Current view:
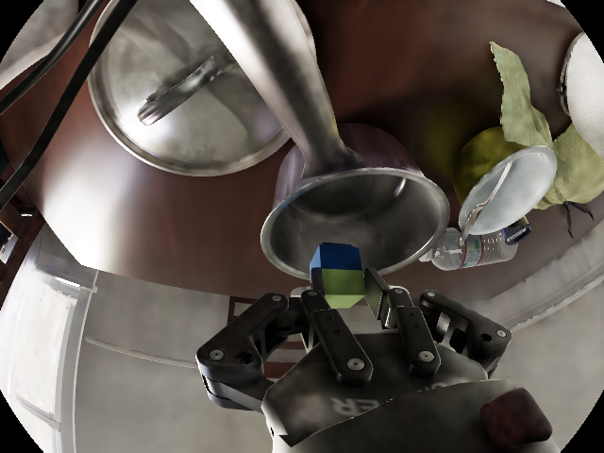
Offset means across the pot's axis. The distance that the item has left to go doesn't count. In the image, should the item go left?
No

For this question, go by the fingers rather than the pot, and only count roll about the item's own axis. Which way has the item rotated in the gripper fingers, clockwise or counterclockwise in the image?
Clockwise

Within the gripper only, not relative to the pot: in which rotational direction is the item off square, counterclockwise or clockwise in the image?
Clockwise

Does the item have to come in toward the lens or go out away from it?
in
